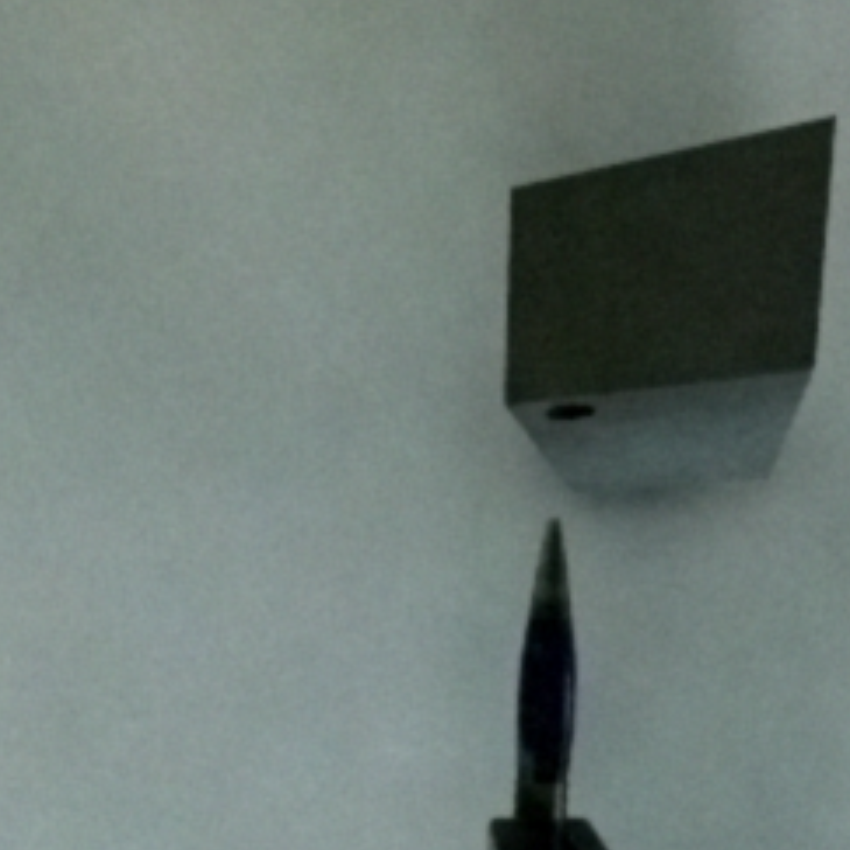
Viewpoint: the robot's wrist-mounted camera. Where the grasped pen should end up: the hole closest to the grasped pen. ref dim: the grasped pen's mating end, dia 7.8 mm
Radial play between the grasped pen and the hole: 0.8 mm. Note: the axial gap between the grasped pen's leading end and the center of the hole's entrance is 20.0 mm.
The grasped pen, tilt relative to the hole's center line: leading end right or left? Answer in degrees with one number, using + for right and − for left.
0
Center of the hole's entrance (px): (569, 412)
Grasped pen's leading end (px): (553, 519)
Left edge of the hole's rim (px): (544, 413)
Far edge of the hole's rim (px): (569, 419)
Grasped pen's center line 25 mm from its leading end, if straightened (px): (548, 649)
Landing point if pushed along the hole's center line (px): (558, 410)
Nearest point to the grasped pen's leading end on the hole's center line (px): (565, 520)
